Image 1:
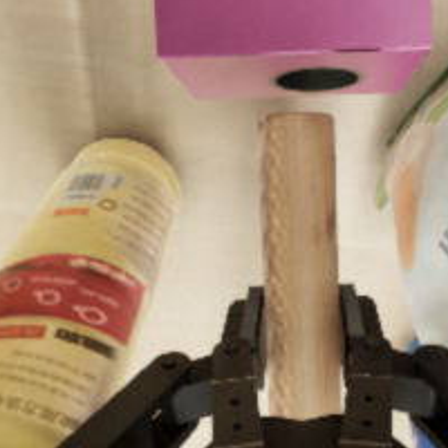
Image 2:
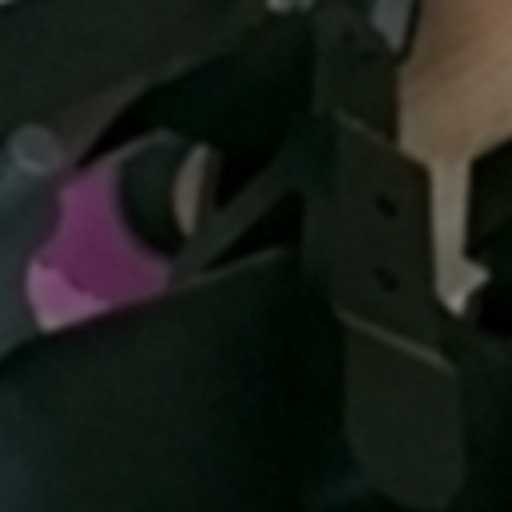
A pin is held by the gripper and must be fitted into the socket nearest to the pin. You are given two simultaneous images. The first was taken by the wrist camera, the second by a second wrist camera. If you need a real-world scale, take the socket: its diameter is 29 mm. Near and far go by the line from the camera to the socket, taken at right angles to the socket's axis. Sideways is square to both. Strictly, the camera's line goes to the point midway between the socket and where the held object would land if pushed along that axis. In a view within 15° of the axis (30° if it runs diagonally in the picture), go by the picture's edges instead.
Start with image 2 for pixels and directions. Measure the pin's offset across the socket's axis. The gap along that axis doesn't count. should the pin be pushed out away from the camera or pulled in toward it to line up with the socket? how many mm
pulled in toward the camera, 3.0 mm

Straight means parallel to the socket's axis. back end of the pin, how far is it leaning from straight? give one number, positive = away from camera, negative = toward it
+4°

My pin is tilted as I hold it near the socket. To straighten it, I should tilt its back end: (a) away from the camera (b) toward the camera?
b

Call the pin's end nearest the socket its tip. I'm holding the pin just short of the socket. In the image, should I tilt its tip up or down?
Up

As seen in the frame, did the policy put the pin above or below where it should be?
Below

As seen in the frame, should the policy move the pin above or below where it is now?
Above
